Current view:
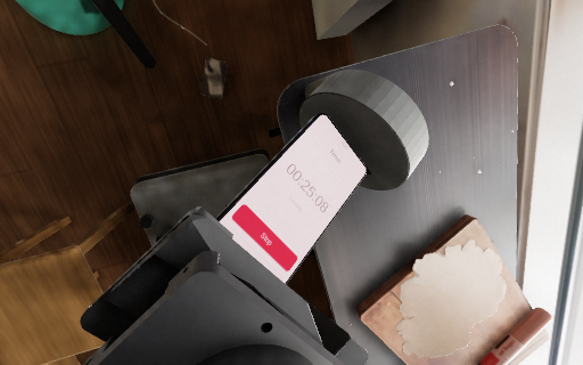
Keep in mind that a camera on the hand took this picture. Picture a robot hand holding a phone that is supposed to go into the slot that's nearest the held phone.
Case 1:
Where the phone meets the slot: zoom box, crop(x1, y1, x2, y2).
crop(150, 60, 410, 320)
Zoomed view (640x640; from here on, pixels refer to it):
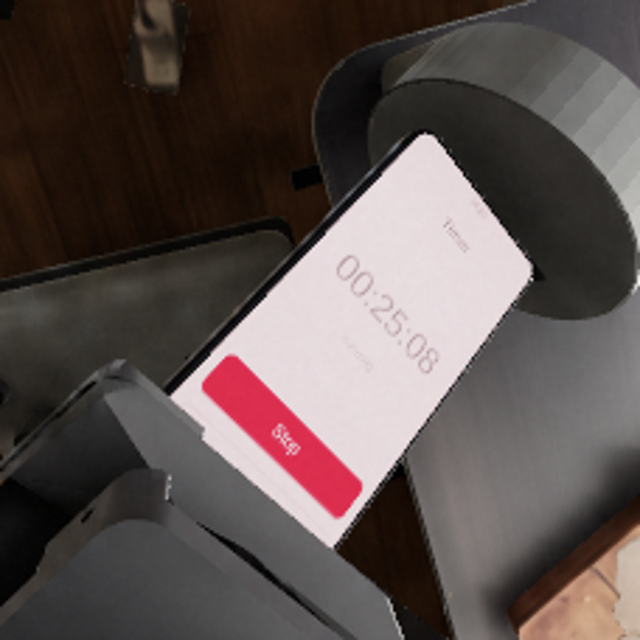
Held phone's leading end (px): [479, 199]
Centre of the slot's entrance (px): [486, 214]
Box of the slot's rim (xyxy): [421, 137, 548, 282]
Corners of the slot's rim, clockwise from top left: [421, 144], [438, 137], [548, 281], [528, 282]
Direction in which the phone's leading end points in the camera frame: [0.61, -0.69, 0.38]
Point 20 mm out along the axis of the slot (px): [458, 247]
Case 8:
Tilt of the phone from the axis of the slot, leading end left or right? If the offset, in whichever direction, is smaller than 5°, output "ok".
ok
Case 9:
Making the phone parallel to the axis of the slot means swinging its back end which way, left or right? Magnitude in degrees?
1° left
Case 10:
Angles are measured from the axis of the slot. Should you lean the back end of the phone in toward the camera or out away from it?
away
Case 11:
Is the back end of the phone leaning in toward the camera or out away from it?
toward
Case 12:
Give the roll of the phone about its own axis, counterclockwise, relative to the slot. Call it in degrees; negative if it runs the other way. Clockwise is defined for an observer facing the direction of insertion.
0
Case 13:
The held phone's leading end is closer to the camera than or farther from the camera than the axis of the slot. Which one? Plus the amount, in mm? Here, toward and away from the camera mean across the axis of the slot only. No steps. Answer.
21.0 mm closer
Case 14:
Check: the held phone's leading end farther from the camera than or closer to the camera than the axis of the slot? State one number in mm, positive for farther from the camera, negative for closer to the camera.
-21.0
